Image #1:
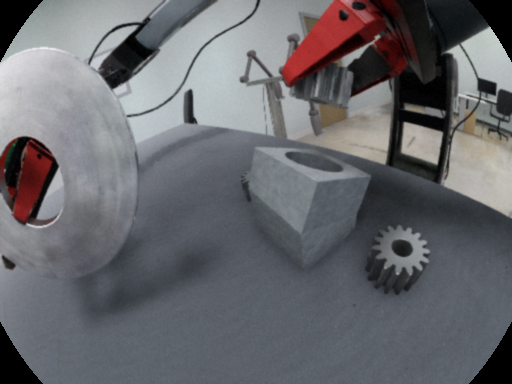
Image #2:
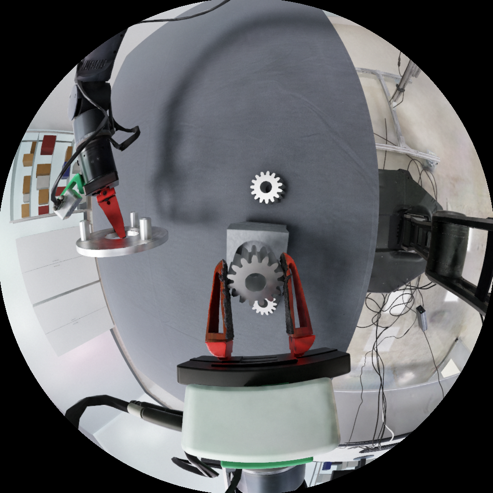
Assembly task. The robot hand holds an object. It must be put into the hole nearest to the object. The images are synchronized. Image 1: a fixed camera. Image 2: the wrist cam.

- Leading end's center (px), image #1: (318, 101)
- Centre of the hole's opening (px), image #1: (314, 160)
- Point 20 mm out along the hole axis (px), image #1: (320, 133)
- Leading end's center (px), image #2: (254, 268)
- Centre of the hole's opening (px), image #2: (254, 259)
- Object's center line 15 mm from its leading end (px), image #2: (255, 276)
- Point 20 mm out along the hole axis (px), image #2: (254, 266)
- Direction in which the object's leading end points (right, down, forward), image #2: [0.02, -0.28, 0.96]
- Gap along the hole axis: 42 mm
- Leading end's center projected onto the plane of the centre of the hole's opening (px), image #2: (254, 252)
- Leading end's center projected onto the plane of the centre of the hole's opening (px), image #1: (306, 157)
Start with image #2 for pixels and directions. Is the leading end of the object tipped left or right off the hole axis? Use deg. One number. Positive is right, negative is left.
-0.8
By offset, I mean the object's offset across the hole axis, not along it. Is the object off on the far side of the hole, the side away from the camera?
No
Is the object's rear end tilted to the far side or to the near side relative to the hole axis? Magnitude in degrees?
1.4 degrees to the near side
